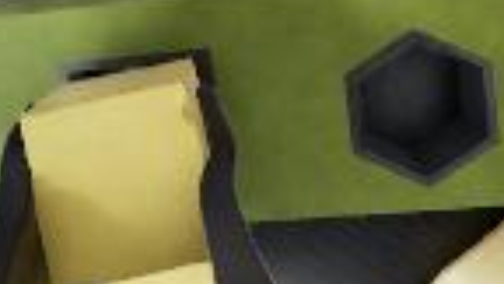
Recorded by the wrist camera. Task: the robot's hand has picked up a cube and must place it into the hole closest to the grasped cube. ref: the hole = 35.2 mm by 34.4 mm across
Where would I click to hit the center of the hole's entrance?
(143,131)

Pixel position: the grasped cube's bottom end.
(142,137)

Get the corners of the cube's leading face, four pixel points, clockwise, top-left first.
(62,84), (195,56), (225,193), (89,219)

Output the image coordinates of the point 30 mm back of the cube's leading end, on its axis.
(125,179)

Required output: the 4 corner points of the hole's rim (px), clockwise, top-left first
(67,71), (204,58), (221,192), (85,202)

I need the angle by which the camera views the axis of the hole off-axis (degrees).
24°

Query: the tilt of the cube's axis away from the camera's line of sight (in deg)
16°

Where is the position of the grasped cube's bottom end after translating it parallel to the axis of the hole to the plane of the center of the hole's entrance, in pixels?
(144,130)

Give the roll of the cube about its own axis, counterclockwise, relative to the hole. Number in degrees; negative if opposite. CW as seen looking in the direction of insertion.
6

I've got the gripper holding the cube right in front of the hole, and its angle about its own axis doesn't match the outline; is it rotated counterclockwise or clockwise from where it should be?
It's rotated 6° counterclockwise from where it should be.

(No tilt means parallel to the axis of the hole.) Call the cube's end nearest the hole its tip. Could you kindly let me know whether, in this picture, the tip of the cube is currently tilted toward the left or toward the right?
The tip is tilted toward the right.

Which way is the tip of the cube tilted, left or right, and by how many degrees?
Right, 2 degrees

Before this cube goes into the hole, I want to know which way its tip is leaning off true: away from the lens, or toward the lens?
Away from the lens

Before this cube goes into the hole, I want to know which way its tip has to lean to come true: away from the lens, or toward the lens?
Toward the lens
